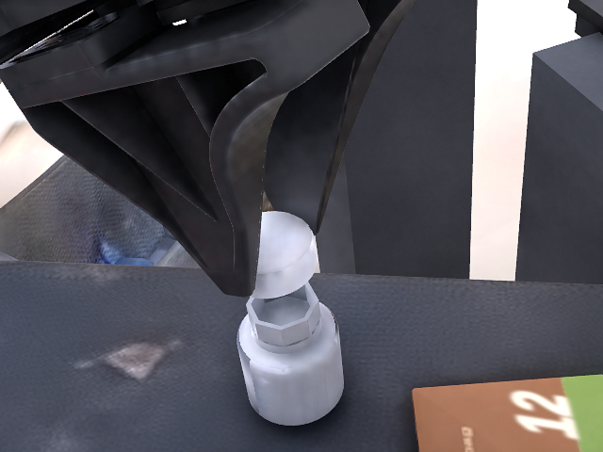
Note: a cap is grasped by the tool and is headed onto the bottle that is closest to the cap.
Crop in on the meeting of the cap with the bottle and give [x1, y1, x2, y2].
[190, 230, 330, 370]
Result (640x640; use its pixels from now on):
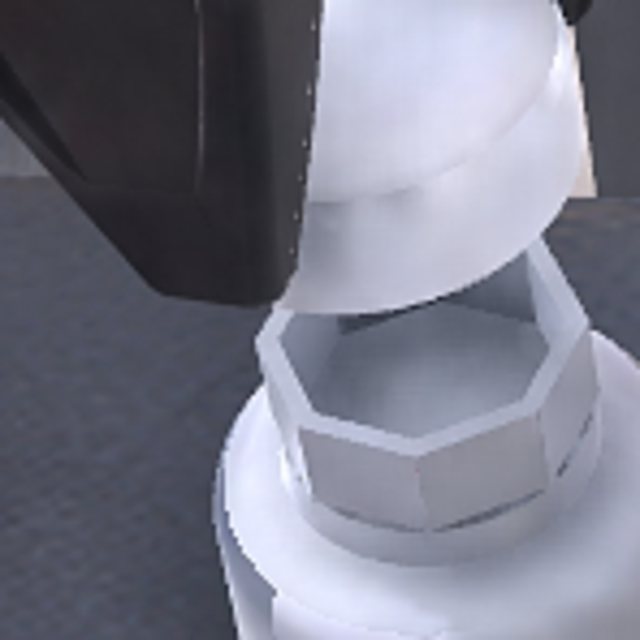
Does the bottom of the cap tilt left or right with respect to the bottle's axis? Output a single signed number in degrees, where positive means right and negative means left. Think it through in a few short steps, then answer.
Bottom at (374, 177)
10 mm back along its center line: (348, 63)
If it were straight, that would be at (352, 64)
The difference has a component of 4.1 px left
At about 16.16 px/mm, that's 4.1 / 16.16 = 0.3 mm
Its top leans asin(0.3 / 10) = 2° that way, so its bottom points right
Final answer: 2
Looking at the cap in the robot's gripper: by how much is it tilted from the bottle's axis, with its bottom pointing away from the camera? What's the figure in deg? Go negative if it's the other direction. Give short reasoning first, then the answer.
If it were straight, the cap would be seen about 46° from end-on
It's seen about 47° from end-on
Its top leans 47 - 46 = 1° away from the camera, so its bottom points toward the camera
Final answer: -1
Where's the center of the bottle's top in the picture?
(420, 330)
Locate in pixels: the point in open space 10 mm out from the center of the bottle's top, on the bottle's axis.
(401, 224)
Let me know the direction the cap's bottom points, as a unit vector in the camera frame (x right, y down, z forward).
[0.14, 0.74, 0.66]
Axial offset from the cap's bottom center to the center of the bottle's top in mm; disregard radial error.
13.5 mm
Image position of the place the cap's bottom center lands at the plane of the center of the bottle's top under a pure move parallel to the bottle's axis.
(401, 320)
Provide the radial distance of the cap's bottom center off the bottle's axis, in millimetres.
1.6
